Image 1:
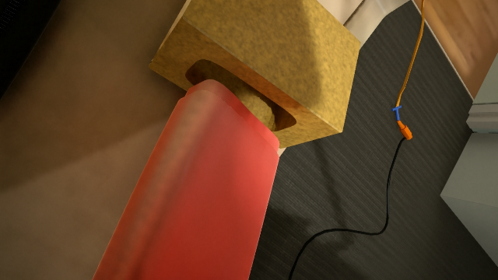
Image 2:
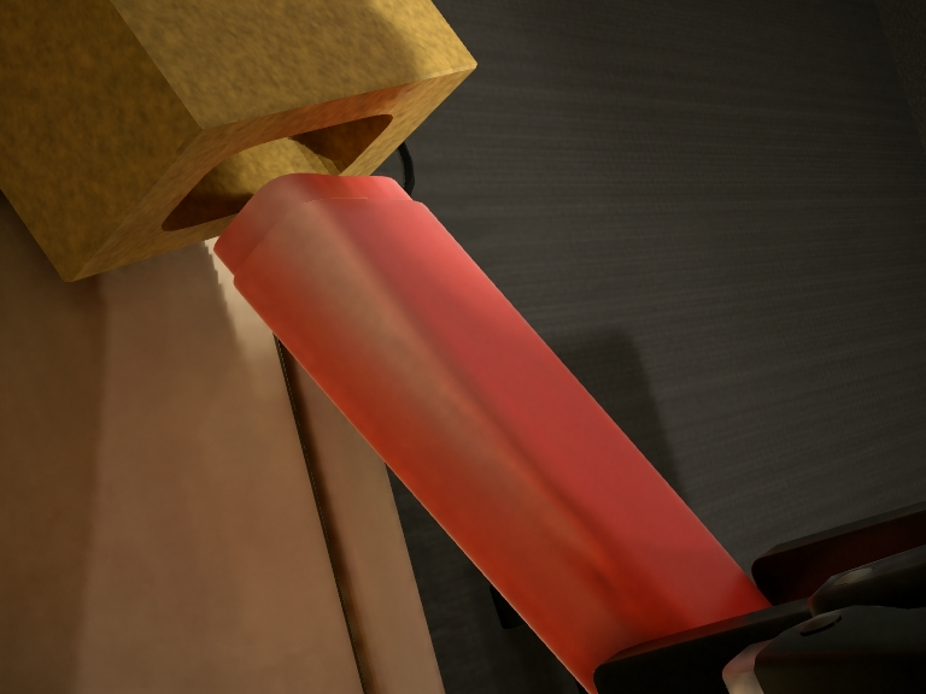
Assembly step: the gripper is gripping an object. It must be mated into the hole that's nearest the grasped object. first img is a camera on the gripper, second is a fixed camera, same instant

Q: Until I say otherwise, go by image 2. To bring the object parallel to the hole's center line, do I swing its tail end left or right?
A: left

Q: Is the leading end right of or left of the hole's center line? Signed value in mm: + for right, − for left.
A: -1

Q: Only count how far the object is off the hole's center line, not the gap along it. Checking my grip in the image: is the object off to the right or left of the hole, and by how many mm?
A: Left, 1 mm

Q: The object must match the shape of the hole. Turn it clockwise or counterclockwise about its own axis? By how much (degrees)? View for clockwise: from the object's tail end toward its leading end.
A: counterclockwise, 13°

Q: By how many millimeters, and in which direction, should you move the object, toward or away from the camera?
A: 2 mm toward the camera

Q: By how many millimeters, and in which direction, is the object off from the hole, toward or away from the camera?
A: 2 mm away from the camera

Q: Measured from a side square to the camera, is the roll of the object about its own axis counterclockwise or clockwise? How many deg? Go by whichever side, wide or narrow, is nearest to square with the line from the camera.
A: counterclockwise, 23°

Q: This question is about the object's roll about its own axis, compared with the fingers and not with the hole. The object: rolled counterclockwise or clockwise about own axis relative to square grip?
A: clockwise

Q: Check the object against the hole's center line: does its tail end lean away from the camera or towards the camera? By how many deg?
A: towards, 7°

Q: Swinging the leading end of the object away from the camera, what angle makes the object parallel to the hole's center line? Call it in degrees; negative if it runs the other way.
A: -7

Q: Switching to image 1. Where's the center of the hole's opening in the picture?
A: (242, 99)

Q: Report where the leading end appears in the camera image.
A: (236, 119)

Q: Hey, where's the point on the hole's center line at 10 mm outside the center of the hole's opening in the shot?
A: (233, 121)

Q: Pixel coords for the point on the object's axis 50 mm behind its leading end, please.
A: (189, 246)

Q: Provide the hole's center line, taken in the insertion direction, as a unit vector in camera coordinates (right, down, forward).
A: [0.30, -0.86, 0.41]

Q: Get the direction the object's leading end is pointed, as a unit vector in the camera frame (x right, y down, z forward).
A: [0.25, -0.80, 0.54]

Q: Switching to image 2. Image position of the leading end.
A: (308, 214)

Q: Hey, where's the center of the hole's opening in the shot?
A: (282, 170)

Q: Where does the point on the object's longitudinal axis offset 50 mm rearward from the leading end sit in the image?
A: (512, 448)

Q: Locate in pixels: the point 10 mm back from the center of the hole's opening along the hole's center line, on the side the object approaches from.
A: (318, 220)

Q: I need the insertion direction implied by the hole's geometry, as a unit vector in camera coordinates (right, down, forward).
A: [-0.58, -0.81, 0.12]

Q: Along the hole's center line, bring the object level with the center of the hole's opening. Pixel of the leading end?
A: (281, 175)

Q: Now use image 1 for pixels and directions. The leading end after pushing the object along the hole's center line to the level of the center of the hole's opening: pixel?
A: (242, 103)

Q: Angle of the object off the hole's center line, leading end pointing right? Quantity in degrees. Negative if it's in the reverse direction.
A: -1
